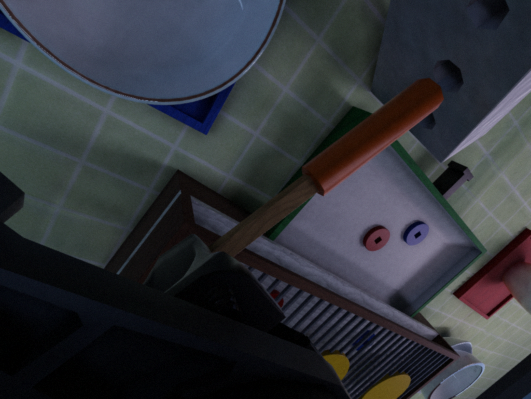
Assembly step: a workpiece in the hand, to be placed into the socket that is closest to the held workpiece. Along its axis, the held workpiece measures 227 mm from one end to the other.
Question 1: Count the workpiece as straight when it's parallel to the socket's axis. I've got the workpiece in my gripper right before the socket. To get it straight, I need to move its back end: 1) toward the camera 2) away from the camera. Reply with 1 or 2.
2

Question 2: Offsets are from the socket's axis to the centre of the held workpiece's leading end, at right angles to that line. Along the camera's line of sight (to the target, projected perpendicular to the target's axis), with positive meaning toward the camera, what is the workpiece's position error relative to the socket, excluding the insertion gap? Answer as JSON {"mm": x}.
{"mm": 12}

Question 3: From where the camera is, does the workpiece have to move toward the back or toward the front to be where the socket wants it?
back
